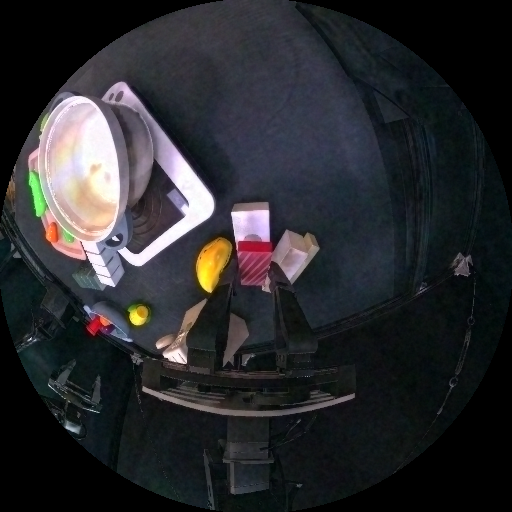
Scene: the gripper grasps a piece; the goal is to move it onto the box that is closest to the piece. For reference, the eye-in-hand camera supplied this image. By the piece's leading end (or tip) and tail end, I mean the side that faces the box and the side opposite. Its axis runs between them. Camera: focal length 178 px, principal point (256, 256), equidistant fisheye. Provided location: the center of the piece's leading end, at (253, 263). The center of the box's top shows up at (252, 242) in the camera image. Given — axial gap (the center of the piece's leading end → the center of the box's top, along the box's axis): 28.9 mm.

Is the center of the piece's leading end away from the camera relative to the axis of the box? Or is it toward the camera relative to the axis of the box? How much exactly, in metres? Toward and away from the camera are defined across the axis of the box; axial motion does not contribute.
Away, 0.0025 m
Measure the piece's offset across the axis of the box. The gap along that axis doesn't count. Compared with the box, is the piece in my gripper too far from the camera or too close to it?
It's too far from the camera.
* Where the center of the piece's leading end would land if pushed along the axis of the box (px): (254, 244)
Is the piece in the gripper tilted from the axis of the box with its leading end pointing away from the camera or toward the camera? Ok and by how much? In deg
Toward, 24°
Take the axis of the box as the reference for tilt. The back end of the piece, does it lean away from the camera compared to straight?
Yes
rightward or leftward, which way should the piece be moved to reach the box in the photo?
leftward
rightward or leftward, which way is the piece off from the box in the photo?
rightward
